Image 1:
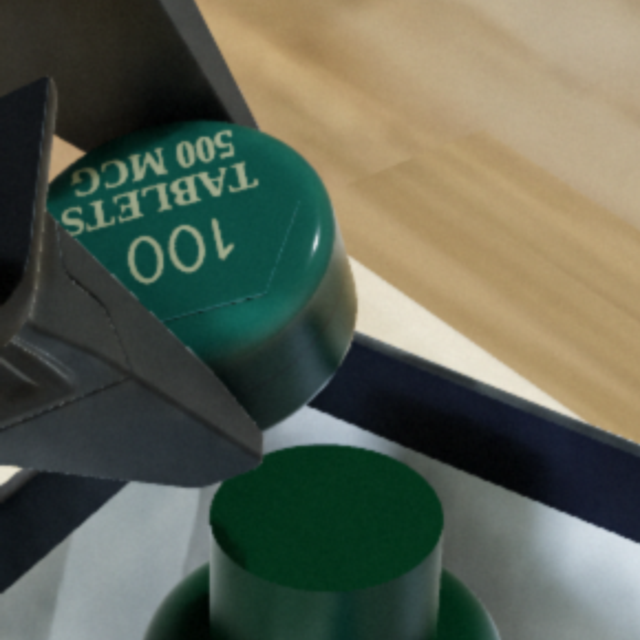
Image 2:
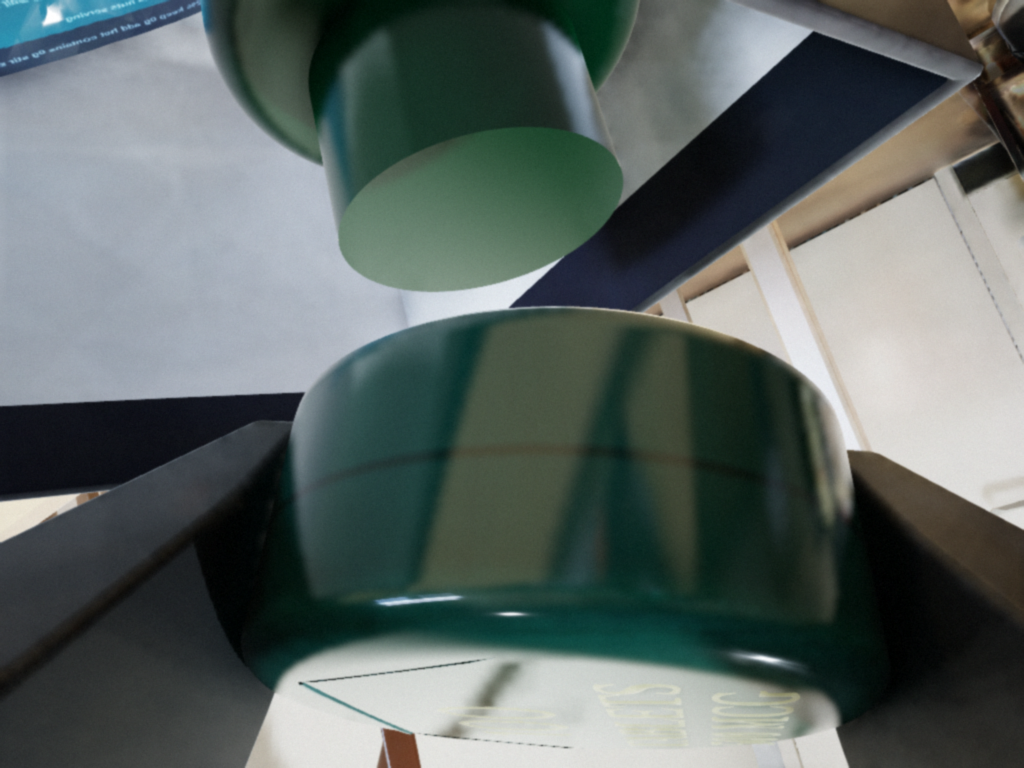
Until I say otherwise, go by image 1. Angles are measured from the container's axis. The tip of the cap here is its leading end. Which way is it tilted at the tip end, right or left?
right

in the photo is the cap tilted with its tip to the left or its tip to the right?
right

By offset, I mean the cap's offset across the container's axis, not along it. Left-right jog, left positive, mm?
-16.1 mm

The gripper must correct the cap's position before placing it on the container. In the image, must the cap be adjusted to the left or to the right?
To the right

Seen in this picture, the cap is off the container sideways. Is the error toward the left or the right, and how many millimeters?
Toward the left, 16.1 mm

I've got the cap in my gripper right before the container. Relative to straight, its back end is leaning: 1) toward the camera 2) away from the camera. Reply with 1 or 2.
1

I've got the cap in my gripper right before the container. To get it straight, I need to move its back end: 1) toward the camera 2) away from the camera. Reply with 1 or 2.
2
